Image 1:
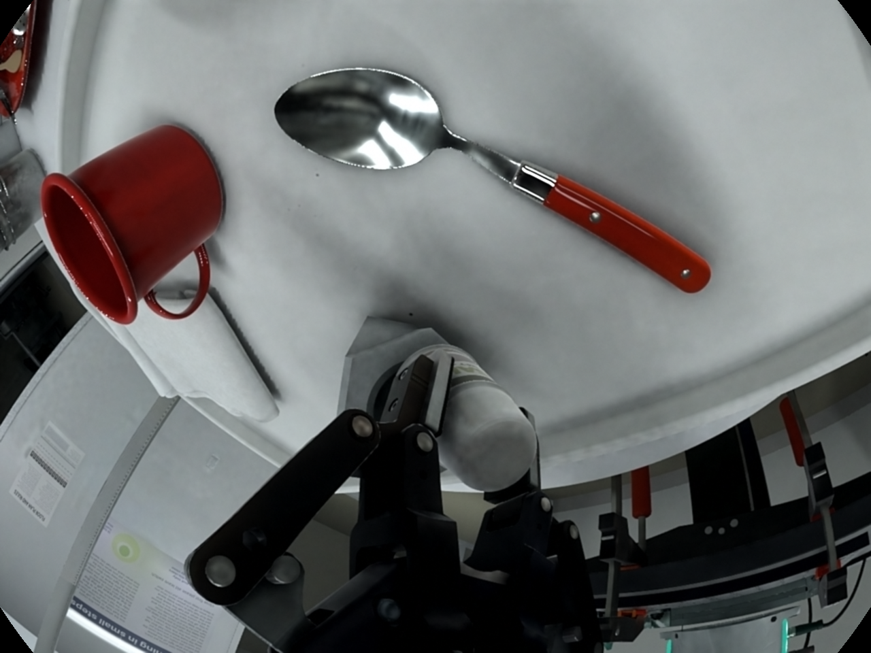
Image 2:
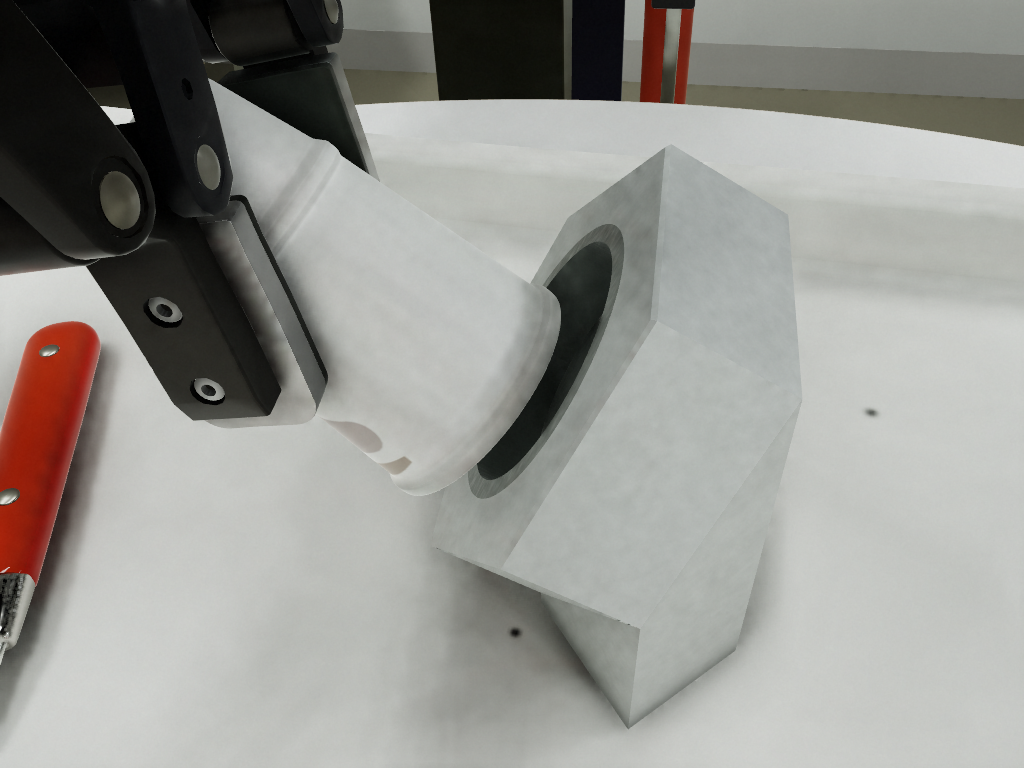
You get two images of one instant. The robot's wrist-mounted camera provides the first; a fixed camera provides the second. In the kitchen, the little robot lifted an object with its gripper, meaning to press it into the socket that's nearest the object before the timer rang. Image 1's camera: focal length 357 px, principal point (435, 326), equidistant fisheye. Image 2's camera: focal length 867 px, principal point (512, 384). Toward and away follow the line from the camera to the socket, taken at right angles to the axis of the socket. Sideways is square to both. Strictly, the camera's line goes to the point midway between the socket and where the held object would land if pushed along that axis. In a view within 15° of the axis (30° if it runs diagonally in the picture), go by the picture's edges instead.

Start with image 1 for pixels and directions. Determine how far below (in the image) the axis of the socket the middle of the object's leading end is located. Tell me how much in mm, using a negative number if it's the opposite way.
-13.7
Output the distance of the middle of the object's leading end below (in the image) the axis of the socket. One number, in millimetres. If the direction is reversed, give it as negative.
-13.7
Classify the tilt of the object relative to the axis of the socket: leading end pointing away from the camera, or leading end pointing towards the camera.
away
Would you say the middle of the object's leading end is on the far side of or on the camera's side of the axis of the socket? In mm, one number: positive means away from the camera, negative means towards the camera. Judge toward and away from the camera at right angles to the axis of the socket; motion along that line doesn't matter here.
3.2
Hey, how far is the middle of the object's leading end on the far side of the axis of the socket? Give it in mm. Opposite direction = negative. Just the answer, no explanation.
3.2
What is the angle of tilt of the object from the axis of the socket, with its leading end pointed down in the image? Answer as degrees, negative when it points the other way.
-13
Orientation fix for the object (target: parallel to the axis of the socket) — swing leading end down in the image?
yes
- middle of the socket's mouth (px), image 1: (418, 411)
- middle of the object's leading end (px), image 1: (438, 389)
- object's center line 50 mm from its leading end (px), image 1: (477, 431)
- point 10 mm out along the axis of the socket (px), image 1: (426, 415)
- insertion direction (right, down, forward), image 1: [-0.38, 0.04, 0.92]
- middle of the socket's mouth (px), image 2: (539, 359)
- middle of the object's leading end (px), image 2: (477, 390)
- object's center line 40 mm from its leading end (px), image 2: (298, 259)
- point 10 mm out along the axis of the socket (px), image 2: (489, 334)
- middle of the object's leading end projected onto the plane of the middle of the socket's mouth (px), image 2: (502, 402)
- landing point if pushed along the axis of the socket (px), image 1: (434, 388)
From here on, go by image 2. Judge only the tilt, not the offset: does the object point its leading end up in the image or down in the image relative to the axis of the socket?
down
